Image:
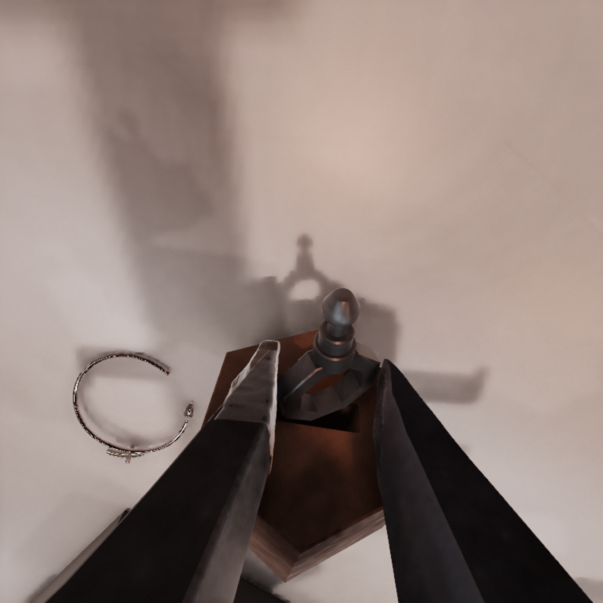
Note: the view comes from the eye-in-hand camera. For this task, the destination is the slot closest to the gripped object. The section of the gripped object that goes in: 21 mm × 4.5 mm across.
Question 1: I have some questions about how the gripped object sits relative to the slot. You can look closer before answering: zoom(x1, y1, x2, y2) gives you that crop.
zoom(220, 250, 510, 540)
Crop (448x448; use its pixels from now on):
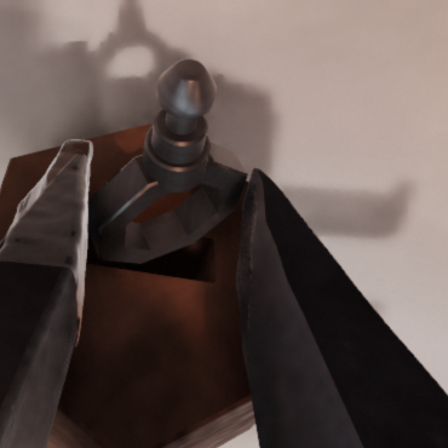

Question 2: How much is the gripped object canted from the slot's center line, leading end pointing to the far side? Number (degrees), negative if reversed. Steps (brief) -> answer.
Leading end at (160, 240)
30 mm back along its center line: (182, 111)
If it were straight, that would be at (209, 95)
The difference has a component of 20.9 px to the near side
At about 6.08 px/mm, that's 20.9 / 6.08 = 3.4 mm
Its rear end leans asin(3.4 / 30) = 7° that way, so its leading end points to the far side
Answer: 7

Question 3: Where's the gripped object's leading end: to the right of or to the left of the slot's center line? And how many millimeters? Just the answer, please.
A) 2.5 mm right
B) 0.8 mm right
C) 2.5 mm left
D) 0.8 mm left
A

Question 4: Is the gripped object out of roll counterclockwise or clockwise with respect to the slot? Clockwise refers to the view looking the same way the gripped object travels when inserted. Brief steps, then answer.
Across its leading end, its midline runs from (124, 254) to (195, 227)
Matched to the slot, that would run from (121, 236) to (200, 245)
So it's rolled about 28° counterclockwise
Answer: Counterclockwise

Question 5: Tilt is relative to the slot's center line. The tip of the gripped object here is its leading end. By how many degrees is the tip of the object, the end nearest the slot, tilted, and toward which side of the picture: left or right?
4° to the right

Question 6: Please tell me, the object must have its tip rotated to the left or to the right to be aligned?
To the left.

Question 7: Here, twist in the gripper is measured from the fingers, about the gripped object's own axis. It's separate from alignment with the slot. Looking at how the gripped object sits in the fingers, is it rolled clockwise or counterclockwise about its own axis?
Counterclockwise

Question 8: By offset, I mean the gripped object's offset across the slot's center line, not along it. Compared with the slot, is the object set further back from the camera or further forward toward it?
Further forward
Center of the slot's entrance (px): (141, 248)
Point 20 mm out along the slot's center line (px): (163, 172)
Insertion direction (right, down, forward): [-0.13, 0.74, 0.66]
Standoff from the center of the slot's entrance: 7.5 mm
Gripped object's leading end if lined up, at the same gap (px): (148, 223)
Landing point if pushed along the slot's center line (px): (152, 266)
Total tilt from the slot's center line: 8°
